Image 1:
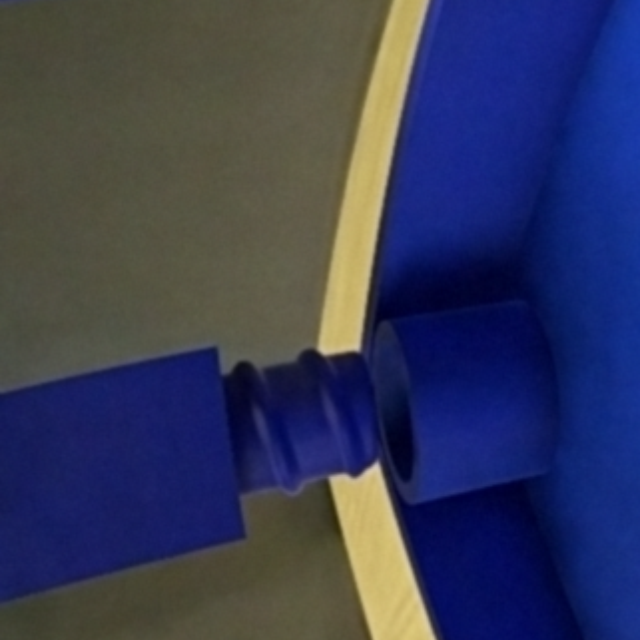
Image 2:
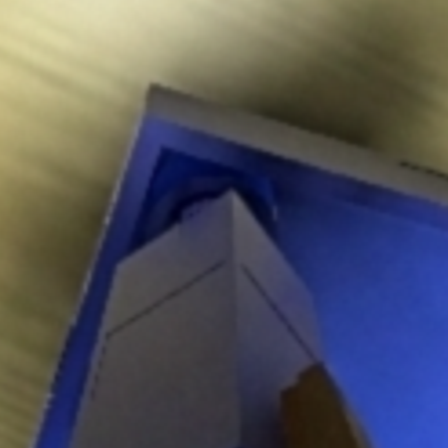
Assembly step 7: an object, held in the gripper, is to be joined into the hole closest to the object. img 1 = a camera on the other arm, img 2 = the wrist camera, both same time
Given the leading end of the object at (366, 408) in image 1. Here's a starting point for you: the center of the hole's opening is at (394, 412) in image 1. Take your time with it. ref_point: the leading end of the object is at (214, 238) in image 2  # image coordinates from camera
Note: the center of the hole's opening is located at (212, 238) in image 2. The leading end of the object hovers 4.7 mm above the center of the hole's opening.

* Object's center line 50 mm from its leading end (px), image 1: (89, 469)
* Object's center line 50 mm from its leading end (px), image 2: (212, 331)
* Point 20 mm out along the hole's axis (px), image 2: (212, 273)
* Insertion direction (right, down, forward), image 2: [0.07, -0.21, 0.98]
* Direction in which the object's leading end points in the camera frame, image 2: [0.08, -0.17, 0.98]
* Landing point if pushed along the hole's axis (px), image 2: (214, 231)
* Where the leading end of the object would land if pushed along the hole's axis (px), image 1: (392, 403)
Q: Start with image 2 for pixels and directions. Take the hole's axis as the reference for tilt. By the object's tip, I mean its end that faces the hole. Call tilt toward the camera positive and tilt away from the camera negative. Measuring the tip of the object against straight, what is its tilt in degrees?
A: -2°
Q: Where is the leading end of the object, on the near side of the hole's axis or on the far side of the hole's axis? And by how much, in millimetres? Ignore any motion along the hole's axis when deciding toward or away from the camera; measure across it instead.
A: Near side, 1.8 mm
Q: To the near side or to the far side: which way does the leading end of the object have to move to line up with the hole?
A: Far side
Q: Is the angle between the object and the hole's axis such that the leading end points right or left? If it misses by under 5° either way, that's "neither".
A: neither
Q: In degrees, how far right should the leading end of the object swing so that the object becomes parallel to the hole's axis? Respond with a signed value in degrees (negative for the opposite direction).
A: -1
